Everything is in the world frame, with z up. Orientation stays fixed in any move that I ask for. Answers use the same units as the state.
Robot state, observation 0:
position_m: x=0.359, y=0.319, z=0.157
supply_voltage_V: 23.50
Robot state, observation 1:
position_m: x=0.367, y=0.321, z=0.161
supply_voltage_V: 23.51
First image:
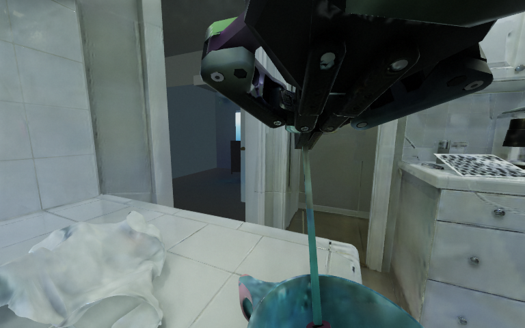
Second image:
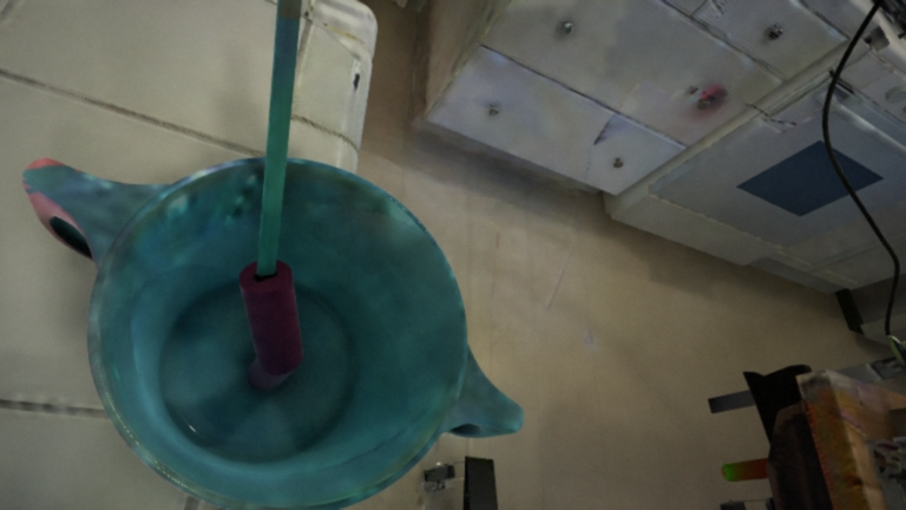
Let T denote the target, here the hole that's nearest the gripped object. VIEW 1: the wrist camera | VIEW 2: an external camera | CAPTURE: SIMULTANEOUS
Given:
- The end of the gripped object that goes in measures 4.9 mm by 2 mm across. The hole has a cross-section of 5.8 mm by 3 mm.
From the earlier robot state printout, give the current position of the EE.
x=0.367, y=0.321, z=0.161
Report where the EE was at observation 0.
x=0.359, y=0.319, z=0.157
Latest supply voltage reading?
23.51 V
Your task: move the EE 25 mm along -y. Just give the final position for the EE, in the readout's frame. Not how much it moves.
x=0.367, y=0.296, z=0.161
